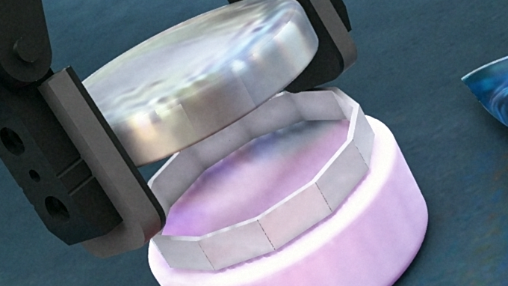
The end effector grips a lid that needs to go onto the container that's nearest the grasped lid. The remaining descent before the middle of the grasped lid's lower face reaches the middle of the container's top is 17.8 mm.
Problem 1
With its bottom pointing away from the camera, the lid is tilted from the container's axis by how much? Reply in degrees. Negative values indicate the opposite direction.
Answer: -8
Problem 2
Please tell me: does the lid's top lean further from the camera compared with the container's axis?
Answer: Yes
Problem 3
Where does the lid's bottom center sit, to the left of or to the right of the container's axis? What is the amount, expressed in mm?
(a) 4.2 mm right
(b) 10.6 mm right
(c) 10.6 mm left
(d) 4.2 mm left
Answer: d
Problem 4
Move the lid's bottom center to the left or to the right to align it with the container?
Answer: Right
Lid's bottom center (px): [191, 104]
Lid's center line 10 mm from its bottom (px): [169, 63]
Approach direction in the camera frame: [0.45, 0.79, 0.43]
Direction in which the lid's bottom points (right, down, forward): [0.44, 0.85, 0.29]
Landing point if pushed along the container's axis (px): [229, 170]
